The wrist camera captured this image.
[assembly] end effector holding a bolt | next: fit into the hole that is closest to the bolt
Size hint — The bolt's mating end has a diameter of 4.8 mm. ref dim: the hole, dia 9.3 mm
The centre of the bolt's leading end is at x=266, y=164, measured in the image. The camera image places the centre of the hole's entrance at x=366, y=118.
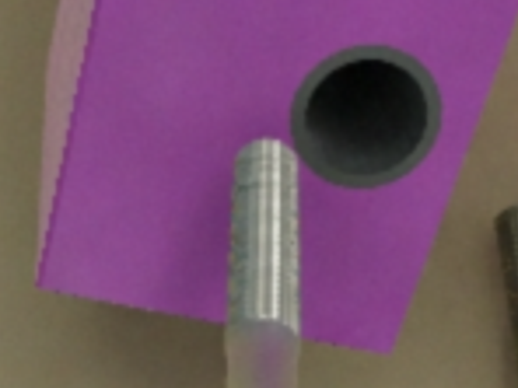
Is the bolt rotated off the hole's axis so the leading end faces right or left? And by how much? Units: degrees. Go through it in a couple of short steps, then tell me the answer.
Leading end at x=266, y=164
20 mm back along its center line: x=263, y=311
If it were straight, that would be at x=292, y=304
The difference has a component of 30.0 px left
At about 15.56 px/mm, that's 30.0 / 15.56 = 1.9 mm
Its rear end leans asin(1.9 / 20) = 5° that way, so its leading end points right
Final answer: 5 degrees right

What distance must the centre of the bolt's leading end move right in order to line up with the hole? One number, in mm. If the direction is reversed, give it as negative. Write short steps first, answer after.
Leading end at x=266, y=164, hole at x=366, y=118
Gap along the axis ≈ 2.7 mm
Pushed straight in, it lands at x=263, y=148
Its miss has a component of 107.1 px left
Scale that way ≈ 13.35 px/mm
Offset = 107.1 / 13.35 = 8.0 mm
Final answer: +8.0

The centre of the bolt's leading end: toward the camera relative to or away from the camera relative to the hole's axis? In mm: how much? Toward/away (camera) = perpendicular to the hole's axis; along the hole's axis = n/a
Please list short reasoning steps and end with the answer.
Leading end at x=266, y=164, hole at x=366, y=118
Gap along the axis ≈ 2.7 mm
Pushed straight in, it lands at x=263, y=148
Its miss has a component of 1.3 px away from the camera
Scale that way ≈ 12.29 px/mm
Offset = 1.3 / 12.29 = 0.1 mm
Final answer: 0.1 mm away
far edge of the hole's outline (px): x=378, y=173
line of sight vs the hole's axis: 26 degrees
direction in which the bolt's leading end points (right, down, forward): [0.00, -0.65, 0.76]
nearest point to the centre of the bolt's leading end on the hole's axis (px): x=371, y=134
